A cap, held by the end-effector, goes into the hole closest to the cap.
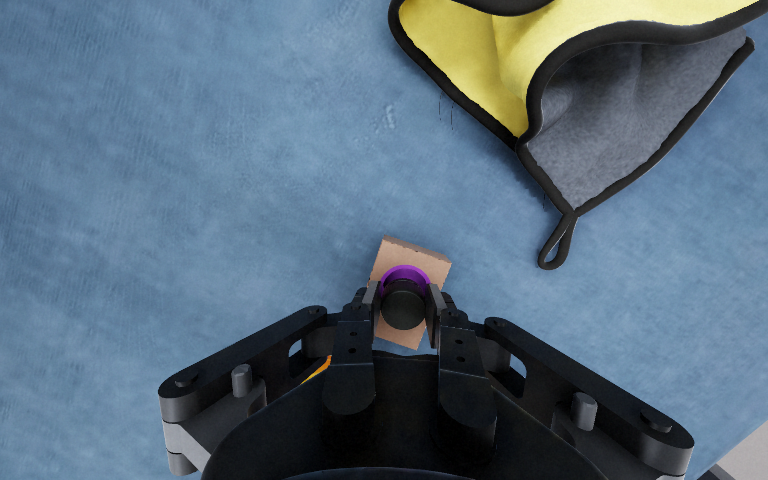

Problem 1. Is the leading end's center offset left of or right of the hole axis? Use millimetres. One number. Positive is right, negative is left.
-1.7

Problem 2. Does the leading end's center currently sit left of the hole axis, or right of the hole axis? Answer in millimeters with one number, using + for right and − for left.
-1.7

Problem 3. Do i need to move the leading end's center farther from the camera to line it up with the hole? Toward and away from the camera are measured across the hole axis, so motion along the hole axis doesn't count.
no

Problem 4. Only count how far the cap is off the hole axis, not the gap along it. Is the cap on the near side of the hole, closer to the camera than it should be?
No
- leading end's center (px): (402, 297)
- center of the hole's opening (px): (405, 290)
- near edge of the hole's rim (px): (403, 268)
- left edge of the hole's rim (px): (382, 291)
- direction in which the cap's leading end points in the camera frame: [0.06, -0.26, 0.97]
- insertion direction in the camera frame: [0.06, -0.17, 0.98]
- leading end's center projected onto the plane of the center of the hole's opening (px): (402, 296)
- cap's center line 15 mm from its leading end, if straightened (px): (403, 307)
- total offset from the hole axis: 4.7 mm
